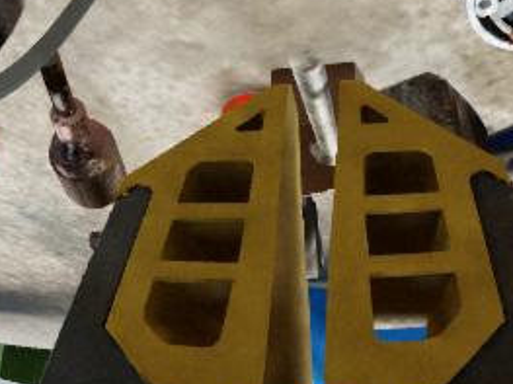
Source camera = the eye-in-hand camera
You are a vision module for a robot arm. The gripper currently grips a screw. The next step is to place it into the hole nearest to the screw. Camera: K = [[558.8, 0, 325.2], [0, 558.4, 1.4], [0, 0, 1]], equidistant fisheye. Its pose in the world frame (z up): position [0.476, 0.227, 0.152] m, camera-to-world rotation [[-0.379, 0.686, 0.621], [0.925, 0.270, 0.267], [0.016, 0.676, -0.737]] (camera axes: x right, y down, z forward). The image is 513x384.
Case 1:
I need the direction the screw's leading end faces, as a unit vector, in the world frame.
[0.84, 0.43, -0.32]

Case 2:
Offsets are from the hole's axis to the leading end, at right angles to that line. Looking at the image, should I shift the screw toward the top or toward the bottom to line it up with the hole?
Shift it toward the top of the image.

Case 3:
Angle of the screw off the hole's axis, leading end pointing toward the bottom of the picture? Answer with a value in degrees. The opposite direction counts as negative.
11

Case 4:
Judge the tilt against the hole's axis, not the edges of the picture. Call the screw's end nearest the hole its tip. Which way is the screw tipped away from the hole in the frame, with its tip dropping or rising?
dropping

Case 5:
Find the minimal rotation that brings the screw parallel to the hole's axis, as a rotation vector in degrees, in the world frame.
[-6, 10, -3]
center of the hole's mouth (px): x=330, y=149
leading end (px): x=331, y=152
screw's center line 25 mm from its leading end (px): x=324, y=126
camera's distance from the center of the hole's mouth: 17.7 cm
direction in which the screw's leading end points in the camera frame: [0.07, 0.48, 0.88]
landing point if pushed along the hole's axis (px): x=332, y=155
